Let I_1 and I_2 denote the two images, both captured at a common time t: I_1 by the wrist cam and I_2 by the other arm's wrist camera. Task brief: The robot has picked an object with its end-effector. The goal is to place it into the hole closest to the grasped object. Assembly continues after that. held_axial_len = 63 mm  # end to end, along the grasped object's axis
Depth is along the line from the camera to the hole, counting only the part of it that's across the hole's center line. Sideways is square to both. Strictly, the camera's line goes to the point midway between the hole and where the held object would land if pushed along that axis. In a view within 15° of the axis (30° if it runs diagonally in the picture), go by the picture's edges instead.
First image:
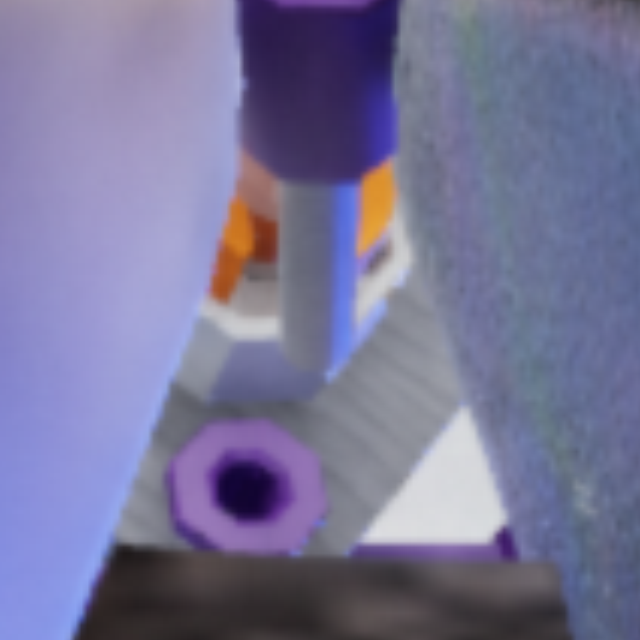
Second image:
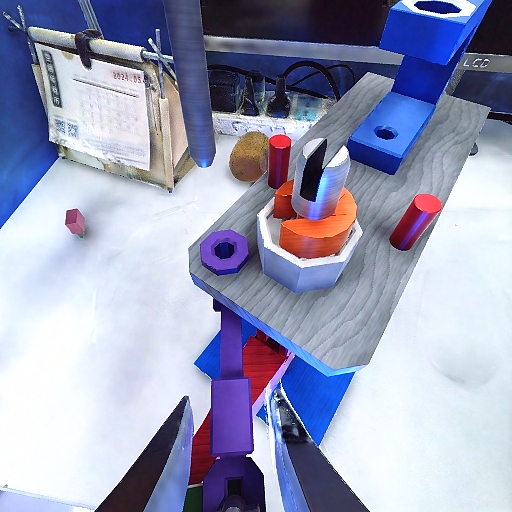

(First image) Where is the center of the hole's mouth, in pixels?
(250, 486)
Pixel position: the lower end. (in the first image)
(316, 357)
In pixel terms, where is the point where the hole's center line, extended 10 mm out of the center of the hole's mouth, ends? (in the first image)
(270, 453)
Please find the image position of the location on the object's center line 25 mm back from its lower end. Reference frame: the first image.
(318, 225)
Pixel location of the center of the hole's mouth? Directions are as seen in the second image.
(224, 248)
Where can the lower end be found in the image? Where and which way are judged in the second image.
(204, 165)
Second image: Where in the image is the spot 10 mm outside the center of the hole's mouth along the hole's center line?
(221, 232)
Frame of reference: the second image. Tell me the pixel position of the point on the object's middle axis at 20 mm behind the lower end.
(192, 80)
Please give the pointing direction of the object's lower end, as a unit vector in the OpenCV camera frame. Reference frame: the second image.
[0.01, 0.73, 0.68]
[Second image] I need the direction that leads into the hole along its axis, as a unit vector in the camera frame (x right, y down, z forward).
[0.01, 0.55, 0.84]
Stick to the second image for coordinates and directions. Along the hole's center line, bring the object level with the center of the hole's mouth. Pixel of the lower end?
(220, 244)
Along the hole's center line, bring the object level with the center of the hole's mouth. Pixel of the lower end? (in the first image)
(234, 497)
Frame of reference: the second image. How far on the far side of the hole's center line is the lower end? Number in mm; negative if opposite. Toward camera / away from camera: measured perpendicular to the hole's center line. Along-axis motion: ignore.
2.2
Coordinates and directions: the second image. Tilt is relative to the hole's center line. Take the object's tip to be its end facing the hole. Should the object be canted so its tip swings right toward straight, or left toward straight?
Right
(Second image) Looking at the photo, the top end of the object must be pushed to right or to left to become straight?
left
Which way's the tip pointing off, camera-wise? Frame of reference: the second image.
Toward the camera.
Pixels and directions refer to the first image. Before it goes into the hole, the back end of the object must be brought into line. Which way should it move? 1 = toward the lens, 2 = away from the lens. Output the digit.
2
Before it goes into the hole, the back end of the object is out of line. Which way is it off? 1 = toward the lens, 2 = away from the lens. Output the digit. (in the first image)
1
